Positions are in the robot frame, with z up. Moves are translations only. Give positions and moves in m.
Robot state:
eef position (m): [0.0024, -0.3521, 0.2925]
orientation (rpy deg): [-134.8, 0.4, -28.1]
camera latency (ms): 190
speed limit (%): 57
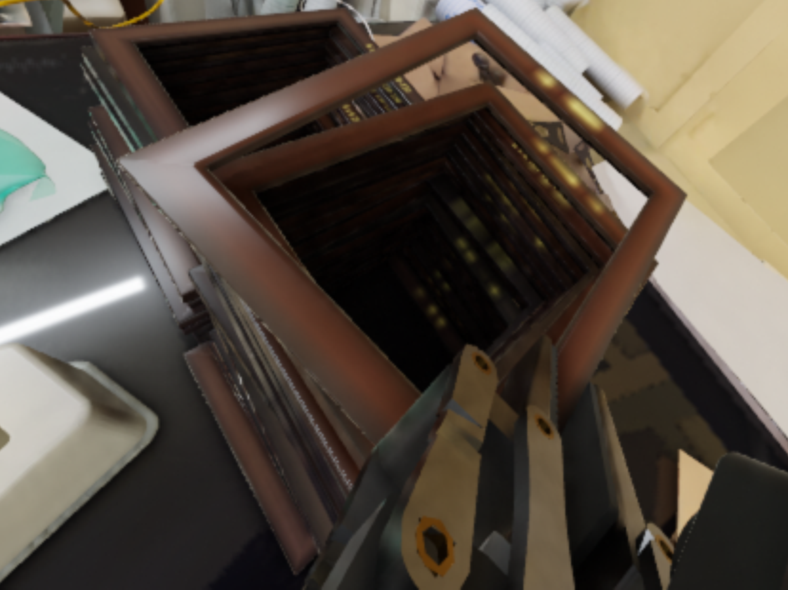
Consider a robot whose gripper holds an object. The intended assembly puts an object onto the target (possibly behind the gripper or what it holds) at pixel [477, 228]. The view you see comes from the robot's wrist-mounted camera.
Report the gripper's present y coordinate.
-0.3521

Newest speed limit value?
57%

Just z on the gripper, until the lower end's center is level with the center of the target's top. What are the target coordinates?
[0.0024, -0.3521, 0.2693]
